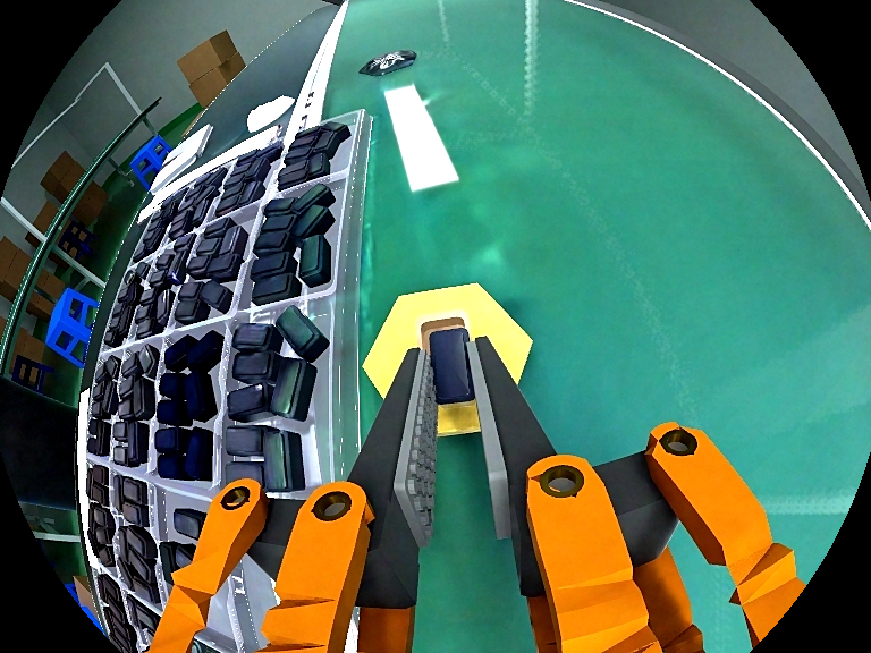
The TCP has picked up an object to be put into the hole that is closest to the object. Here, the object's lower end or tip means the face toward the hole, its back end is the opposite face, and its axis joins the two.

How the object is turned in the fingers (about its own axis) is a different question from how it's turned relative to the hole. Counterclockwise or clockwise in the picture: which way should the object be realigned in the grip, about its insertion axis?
counterclockwise
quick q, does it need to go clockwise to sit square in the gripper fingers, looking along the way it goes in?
no
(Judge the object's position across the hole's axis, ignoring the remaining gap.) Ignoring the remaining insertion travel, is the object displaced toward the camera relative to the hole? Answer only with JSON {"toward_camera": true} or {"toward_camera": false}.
{"toward_camera": true}
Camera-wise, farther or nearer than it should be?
Nearer
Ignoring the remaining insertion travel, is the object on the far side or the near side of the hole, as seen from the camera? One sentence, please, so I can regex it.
It is on the near side.
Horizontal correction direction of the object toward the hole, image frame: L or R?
L
